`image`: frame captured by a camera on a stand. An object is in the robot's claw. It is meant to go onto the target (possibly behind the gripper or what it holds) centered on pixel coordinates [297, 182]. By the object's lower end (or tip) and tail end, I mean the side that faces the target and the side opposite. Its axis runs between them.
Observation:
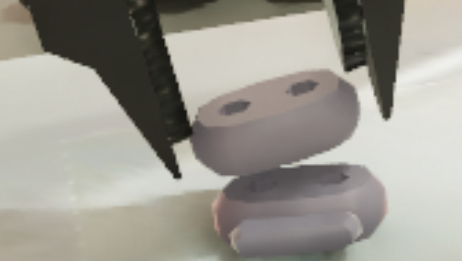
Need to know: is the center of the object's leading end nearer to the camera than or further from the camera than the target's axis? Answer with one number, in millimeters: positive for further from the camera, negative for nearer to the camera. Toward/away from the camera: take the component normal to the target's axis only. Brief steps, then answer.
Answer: Lower end at [282, 147], target at [297, 182]
Gap along the axis ≈ 2.6 mm
Pushed straight on, it lands at [285, 166]
Its miss has a component of 18.1 px further from the camera
Scale that way ≈ 2.79 px/mm
Offset = 18.1 / 2.79 = 6.5 mm
So: 6.5
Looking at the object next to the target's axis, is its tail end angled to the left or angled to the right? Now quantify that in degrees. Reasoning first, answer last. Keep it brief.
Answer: Lower end at [282, 147]
10 mm back along its center line: [262, 78]
If it were straight, that would be at [271, 74]
The difference has a component of 9.7 px to the left
At about 7.84 px/mm, that's 9.7 / 7.84 = 1.2 mm
Its tail end leans asin(1.2 / 10) = 7° that way, so its lower end points to the right
So: 7° left
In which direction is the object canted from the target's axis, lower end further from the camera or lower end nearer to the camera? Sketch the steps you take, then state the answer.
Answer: Lower end at [282, 147]
10 mm back along its center line: [262, 78]
If it were straight, that would be at [271, 74]
The difference has a component of 1.4 px nearer to the camera
At about 2.56 px/mm, that's 1.4 / 2.56 = 0.5 mm
Its tail end leans asin(0.5 / 10) = 3° that way, so its lower end points further from the camera
So: further
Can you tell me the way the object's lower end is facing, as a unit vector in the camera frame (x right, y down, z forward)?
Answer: [0.21, 0.86, 0.46]
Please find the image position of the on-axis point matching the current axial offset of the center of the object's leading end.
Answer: [294, 163]
